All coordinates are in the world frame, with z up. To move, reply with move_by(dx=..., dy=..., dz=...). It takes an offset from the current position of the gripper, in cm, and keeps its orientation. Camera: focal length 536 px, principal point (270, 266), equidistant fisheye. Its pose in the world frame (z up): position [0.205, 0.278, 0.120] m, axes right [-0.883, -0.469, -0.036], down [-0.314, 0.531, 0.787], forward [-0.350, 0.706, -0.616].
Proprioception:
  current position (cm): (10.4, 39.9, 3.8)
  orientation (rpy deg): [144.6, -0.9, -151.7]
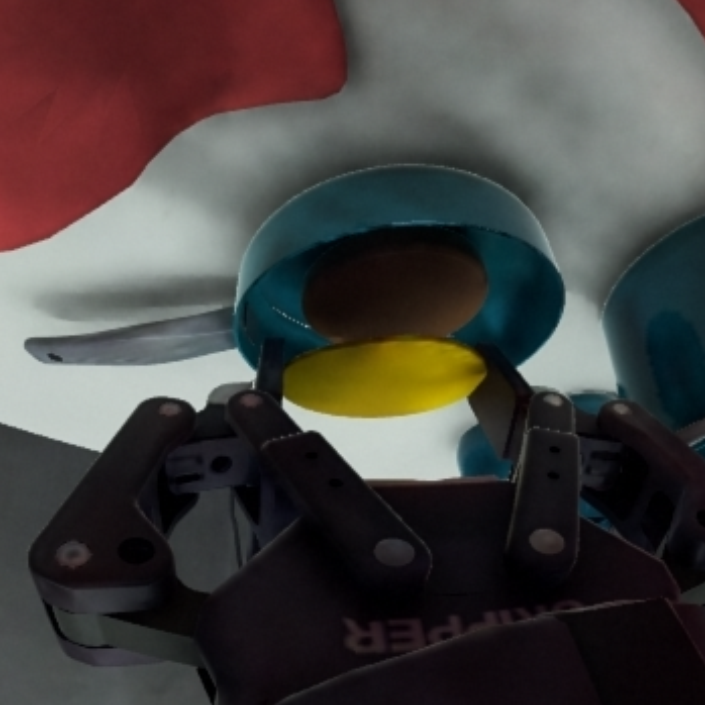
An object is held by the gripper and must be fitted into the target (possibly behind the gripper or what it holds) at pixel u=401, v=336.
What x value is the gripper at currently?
10.4
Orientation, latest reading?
[144.6, -0.9, -151.7]
